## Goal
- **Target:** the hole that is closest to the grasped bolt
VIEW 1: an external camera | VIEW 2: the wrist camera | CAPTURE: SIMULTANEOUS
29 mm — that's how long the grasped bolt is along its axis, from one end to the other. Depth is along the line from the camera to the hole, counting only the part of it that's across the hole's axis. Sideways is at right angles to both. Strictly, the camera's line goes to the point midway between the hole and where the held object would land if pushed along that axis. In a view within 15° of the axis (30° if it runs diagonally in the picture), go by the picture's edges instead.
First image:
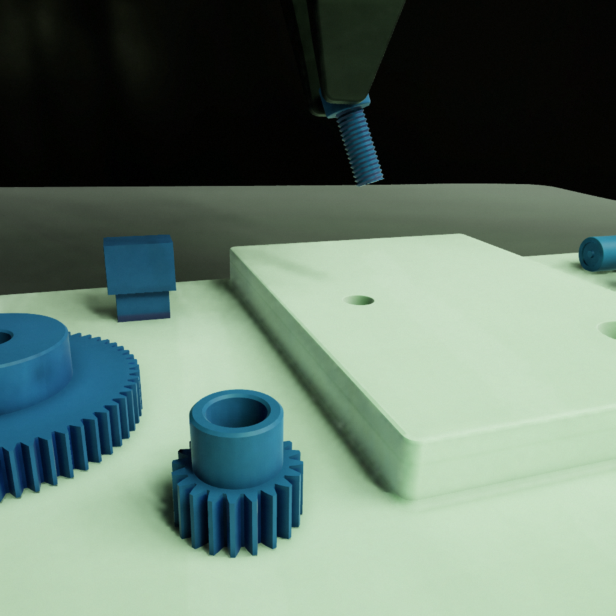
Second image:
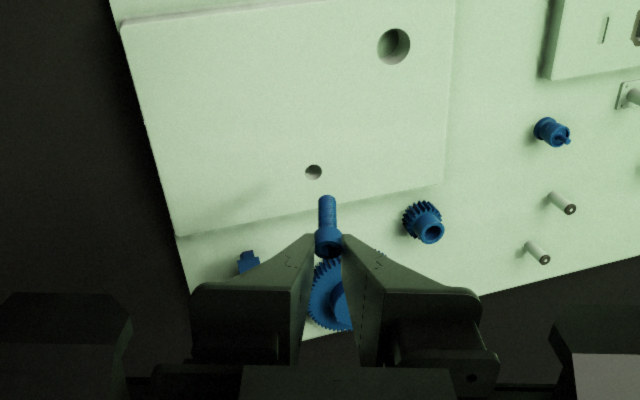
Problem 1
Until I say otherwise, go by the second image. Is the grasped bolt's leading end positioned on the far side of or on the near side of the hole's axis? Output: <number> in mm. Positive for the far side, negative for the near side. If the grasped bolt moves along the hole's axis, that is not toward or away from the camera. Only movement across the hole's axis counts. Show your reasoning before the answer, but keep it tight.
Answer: The second image: leading end at (327, 200), hole at (313, 172)
The first image: leading end at (370, 183), hole at (358, 299)
Let g be the gap along the axis, d the offset away from the second image's camera, and s the offset to the right in the second image
s ≈ -0.7 mm
In the second image it looks 14.4 mm out along the axis: 0.51 g + 0.86 d = 14.4
In the first image it looks 32.7 mm out along the axis: 0.95 g - 0.22 d - 0.22 s = 32.7
Solving: g = 33.5 mm, d = -3.1 mm
Final answer: -3.1

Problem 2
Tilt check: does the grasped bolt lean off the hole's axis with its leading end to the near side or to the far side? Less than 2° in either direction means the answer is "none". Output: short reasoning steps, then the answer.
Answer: Leading end at (327, 200)
20 mm back along its center line: (328, 234)
If it were straight, that would be at (339, 224)
The difference has a component of 5.2 px to the far side
At about 1.86 px/mm, that's 5.2 / 1.86 = 2.8 mm
Its rear end leans asin(2.8 / 20) = 8° that way, so its leading end points to the near side
Final answer: Near side

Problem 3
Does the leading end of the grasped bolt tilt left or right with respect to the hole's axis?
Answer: Right

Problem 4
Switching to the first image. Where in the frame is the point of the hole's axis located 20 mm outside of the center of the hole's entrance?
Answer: (361, 232)

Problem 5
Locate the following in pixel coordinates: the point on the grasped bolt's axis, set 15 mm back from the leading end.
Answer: (355, 130)

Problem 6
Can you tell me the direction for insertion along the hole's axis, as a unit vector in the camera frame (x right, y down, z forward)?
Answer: [-0.02, 0.94, 0.33]

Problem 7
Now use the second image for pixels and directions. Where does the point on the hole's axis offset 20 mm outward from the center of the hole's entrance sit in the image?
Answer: (323, 191)

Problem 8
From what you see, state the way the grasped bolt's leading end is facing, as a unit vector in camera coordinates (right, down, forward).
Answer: [-0.01, -0.72, 0.69]

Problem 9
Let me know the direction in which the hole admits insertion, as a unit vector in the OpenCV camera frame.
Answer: [-0.26, -0.49, 0.83]

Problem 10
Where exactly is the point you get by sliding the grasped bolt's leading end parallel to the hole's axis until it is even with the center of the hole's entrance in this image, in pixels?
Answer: (309, 168)

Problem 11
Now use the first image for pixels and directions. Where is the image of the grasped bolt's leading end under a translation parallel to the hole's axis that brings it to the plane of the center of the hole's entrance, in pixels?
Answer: (364, 297)
